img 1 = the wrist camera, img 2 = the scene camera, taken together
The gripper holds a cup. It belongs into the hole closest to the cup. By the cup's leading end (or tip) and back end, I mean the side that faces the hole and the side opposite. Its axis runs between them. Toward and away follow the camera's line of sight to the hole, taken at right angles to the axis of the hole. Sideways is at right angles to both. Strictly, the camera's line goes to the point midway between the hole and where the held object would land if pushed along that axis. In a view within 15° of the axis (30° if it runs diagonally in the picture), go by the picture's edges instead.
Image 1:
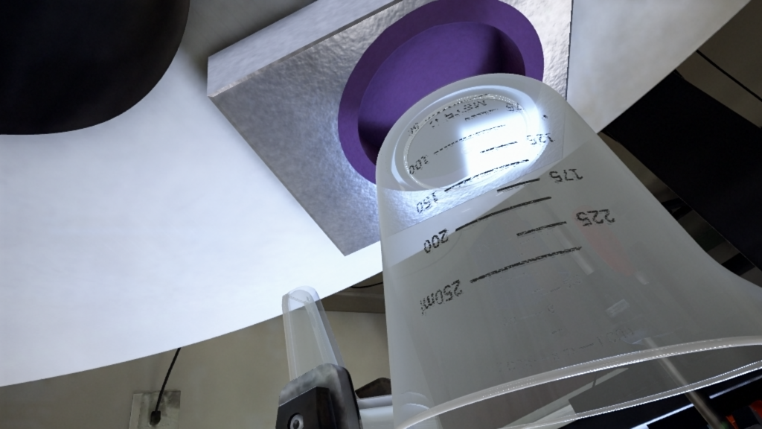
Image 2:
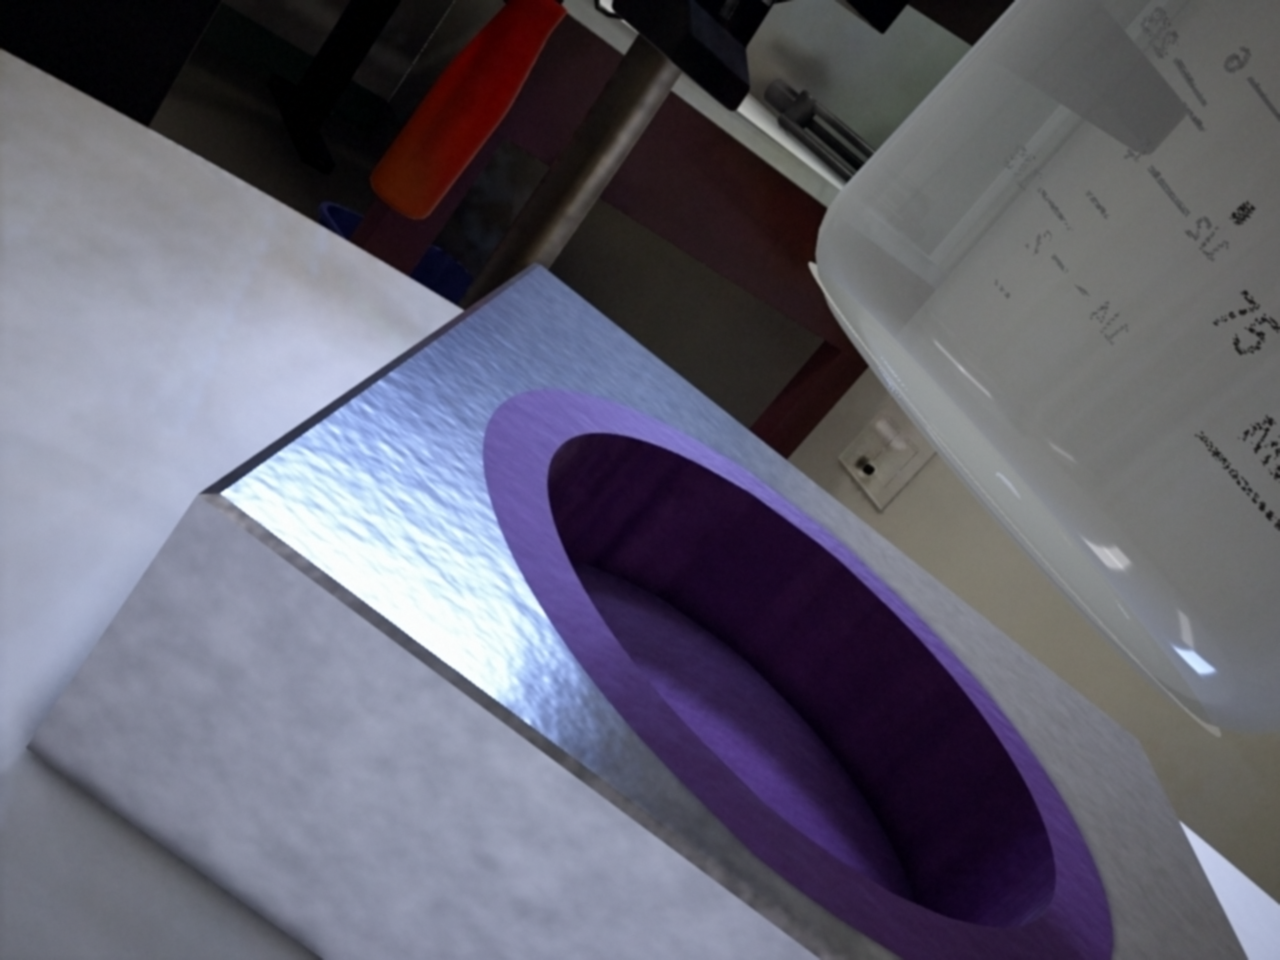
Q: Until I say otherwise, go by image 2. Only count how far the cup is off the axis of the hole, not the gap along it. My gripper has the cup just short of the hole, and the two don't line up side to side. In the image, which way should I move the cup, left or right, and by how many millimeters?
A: Left, 3 mm
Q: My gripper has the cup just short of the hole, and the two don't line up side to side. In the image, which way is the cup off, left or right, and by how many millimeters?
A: Right, 3 mm
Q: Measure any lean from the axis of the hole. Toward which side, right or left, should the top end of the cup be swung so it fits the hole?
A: left
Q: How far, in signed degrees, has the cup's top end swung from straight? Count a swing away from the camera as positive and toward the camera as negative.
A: +4°
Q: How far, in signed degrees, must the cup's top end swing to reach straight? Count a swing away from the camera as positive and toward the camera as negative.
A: -4°
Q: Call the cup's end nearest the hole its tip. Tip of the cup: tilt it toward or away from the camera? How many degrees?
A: Away, 4°
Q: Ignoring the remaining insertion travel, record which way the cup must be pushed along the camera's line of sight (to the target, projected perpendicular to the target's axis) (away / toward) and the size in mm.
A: Away, 5 mm
